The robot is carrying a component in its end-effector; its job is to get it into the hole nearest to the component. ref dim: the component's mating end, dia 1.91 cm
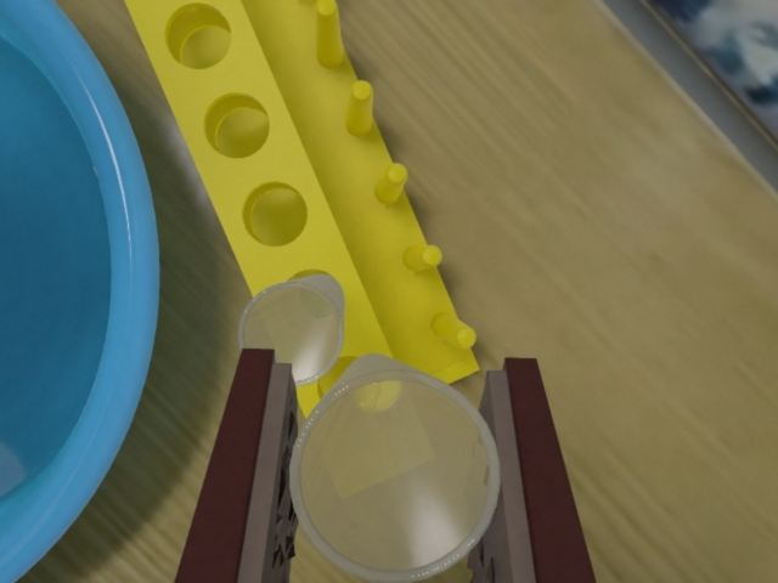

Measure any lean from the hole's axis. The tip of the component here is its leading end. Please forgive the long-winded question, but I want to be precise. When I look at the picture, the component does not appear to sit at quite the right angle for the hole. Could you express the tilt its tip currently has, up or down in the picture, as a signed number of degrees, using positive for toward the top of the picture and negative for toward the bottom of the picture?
-5°

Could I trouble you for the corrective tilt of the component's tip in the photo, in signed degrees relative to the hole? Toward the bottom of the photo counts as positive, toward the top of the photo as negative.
-5°

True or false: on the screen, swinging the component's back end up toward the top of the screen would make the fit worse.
True

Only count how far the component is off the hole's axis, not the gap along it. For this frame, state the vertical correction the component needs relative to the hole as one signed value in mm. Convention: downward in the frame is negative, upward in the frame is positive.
-2.3 mm

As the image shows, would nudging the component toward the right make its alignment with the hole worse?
Yes
